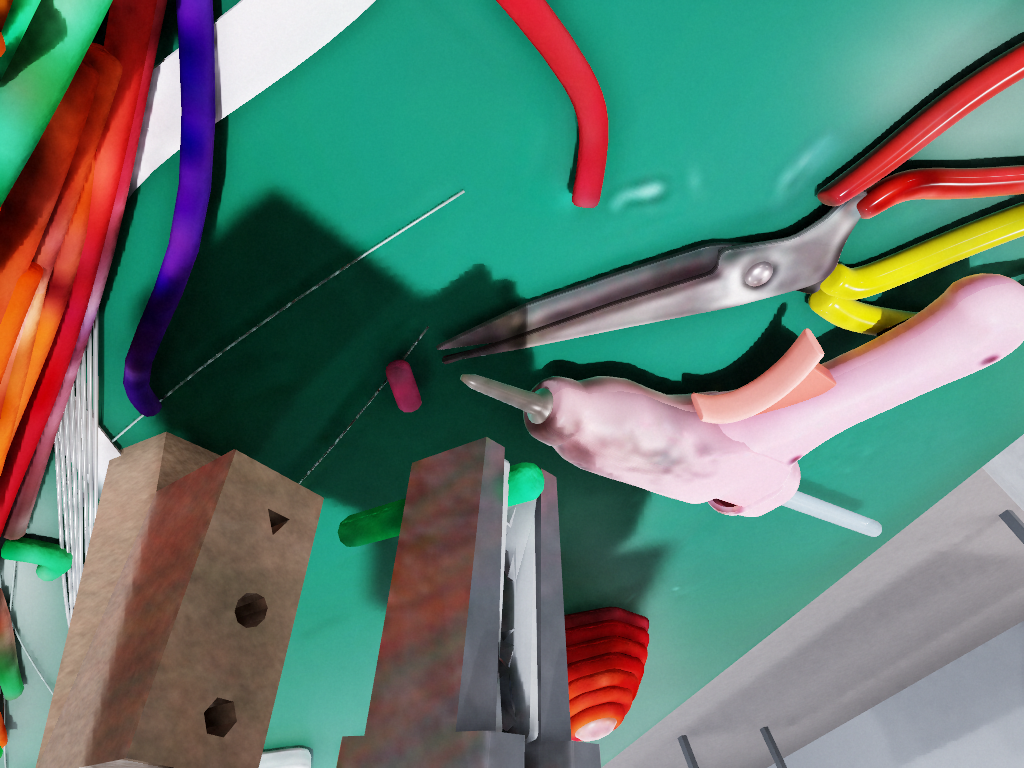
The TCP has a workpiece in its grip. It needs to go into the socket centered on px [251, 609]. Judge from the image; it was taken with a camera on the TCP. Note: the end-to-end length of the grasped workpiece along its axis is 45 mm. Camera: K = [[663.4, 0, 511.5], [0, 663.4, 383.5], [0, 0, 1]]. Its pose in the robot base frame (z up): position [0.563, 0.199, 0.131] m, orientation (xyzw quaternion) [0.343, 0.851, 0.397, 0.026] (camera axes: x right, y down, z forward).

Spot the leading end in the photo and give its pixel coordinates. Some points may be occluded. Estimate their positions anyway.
[347, 532]
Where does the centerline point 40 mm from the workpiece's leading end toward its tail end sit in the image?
[511, 485]
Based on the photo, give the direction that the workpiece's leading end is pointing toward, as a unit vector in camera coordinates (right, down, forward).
[-0.79, 0.31, 0.54]
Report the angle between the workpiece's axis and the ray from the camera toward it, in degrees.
40.5°
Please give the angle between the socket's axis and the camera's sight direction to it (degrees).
35.6°
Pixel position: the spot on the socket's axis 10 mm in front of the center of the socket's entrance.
[282, 598]
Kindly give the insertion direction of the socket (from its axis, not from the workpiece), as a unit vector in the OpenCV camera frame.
[-0.80, 0.37, 0.48]
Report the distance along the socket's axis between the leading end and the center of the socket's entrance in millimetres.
26.5 mm
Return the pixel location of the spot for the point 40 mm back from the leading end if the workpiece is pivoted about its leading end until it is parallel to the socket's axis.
[514, 467]
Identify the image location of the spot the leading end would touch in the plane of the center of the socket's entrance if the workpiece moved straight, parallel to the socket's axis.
[261, 566]
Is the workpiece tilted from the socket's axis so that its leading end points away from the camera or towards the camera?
Away
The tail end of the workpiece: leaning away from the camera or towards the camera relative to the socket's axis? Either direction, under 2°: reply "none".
Towards
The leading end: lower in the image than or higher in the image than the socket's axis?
Higher
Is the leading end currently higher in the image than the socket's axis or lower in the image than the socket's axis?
Higher
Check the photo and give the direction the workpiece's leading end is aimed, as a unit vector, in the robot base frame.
[0.94, 0.02, -0.33]
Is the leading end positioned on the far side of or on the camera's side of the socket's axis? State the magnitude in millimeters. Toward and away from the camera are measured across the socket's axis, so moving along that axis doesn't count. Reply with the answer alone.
Far side, 5.2 mm
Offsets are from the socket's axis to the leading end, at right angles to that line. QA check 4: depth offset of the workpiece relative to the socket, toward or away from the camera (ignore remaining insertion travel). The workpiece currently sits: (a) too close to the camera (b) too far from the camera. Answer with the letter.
b
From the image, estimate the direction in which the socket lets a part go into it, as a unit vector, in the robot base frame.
[0.97, 0.00, -0.25]
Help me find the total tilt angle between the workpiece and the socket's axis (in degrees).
5.2°
